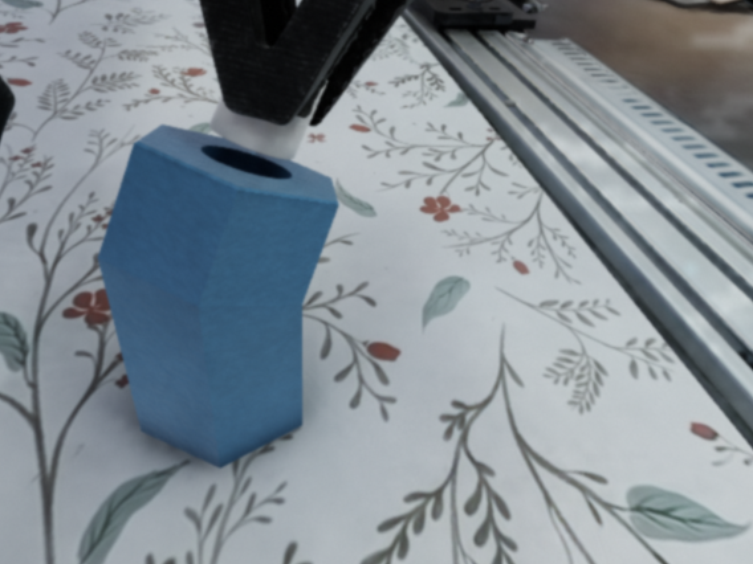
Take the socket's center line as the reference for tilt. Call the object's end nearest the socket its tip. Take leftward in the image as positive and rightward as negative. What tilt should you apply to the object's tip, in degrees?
-3°

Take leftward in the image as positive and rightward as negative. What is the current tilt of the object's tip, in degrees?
3°
